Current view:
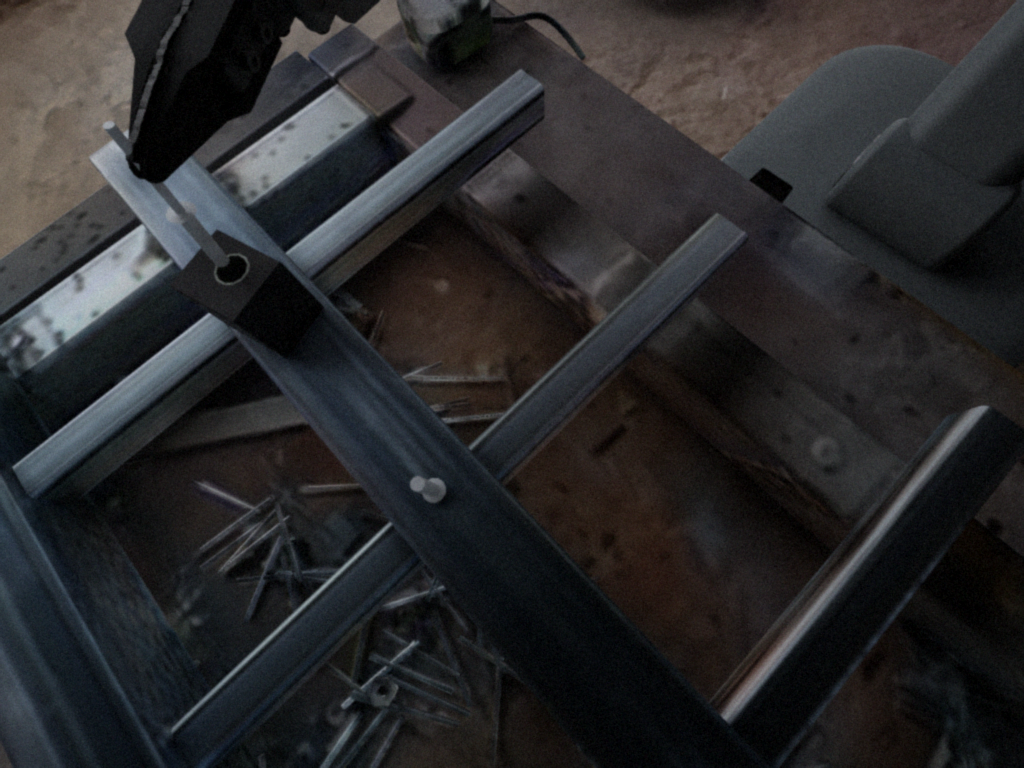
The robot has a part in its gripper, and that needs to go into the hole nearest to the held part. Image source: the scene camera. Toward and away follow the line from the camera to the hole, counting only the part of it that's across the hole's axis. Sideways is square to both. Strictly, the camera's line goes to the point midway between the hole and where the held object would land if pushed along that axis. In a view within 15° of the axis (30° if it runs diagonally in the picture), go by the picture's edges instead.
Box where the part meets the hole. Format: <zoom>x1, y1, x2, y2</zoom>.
<zoom>160, 200, 280, 320</zoom>
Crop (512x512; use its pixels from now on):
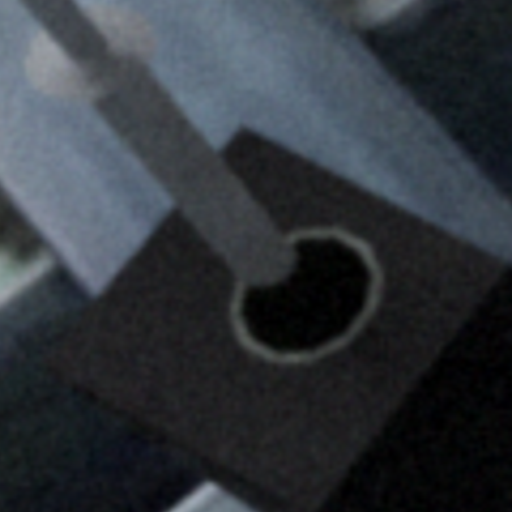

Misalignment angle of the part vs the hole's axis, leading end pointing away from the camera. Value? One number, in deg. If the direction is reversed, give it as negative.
+1

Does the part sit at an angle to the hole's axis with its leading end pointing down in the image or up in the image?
Down

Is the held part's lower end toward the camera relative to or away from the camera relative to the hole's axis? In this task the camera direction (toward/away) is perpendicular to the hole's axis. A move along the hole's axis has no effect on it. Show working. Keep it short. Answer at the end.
Leading end at (267, 263), hole at (306, 294)
Gap along the axis ≈ 0.9 mm
Pushed straight in, it lands at (273, 269)
Its miss has a component of 40.8 px away from the camera
Scale that way ≈ 9.78 px/mm
Offset = 40.8 / 9.78 = 4.2 mm
Answer: Away

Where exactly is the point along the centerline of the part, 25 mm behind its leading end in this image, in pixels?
(84, 44)

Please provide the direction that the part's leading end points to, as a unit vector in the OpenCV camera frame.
[-0.04, 0.39, 0.92]

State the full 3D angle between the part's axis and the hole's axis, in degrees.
8 deg
